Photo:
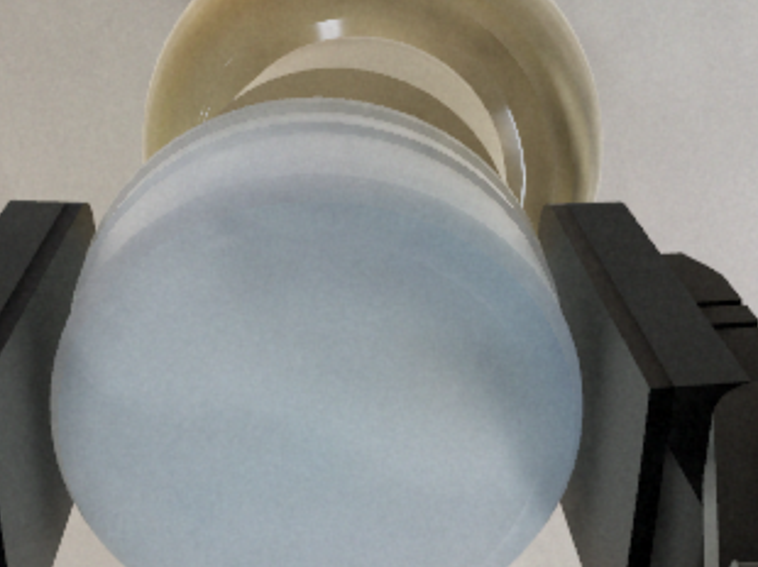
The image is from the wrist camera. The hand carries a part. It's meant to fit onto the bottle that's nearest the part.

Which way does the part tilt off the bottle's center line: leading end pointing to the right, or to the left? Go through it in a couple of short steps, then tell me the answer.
Leading end at (315, 323)
20 mm back along its center line: (316, 441)
If it were straight, that would be at (282, 418)
The difference has a component of 40.6 px to the right
At about 13.94 px/mm, that's 40.6 / 13.94 = 2.9 mm
Its rear end leans asin(2.9 / 20) = 8° that way, so its leading end points to the left
=> left

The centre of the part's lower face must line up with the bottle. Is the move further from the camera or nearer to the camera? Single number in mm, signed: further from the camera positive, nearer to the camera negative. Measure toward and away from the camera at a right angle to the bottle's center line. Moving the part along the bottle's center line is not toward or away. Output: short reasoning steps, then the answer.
Leading end at (315, 323), bottle at (337, 239)
Gap along the axis ≈ 18.5 mm
Pushed straight on, it lands at (337, 260)
Its miss has a component of 20.3 px further from the camera
Scale that way ≈ 9.38 px/mm
Offset = 20.3 / 9.38 = 2.2 mm
=> -2.2

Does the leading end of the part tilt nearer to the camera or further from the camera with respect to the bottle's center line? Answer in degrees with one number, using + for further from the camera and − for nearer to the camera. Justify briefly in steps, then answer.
Leading end at (315, 323)
20 mm back along its center line: (316, 441)
If it were straight, that would be at (282, 418)
The difference has a component of 12.0 px further from the camera
At about 12.27 px/mm, that's 12.0 / 12.27 = 1.0 mm
Its rear end leans asin(1.0 / 20) = 3° that way, so its leading end points nearer to the camera
=> -3

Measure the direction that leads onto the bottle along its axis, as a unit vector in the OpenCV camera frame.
[0.09, -0.09, 0.99]

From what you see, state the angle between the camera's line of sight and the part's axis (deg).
26°

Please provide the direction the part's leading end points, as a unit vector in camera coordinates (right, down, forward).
[-0.03, -0.19, 0.98]

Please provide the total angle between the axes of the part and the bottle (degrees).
9°
